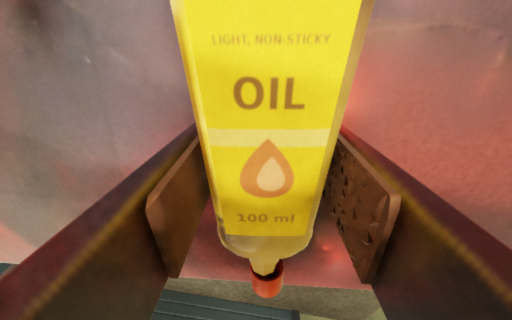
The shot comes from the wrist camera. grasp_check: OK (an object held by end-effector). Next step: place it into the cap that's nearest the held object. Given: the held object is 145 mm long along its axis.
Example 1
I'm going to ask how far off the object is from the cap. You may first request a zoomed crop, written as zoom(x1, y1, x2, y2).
zoom(180, 180, 310, 310)
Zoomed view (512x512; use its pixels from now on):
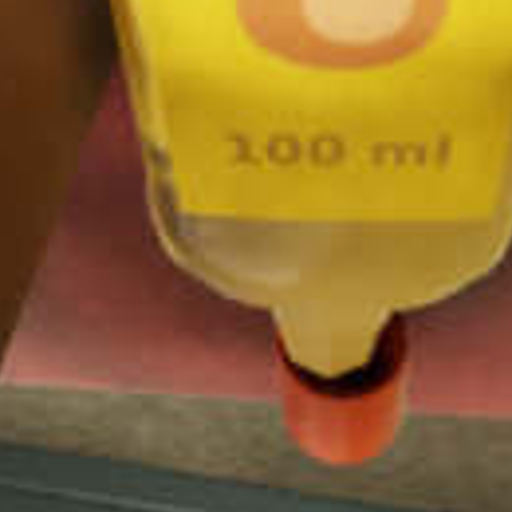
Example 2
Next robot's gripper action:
Swing the object's rear end 7° away from the camera, pivoting on its leading end. Shift the object 0.0020 m right. Then slide it straight in.
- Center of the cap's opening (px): [342, 334]
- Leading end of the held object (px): [329, 322]
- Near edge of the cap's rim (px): [342, 391]
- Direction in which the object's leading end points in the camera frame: [0.01, 0.77, 0.63]
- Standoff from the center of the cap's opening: 0.0027 m
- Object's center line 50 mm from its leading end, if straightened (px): [328, 75]
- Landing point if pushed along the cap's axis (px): [329, 333]
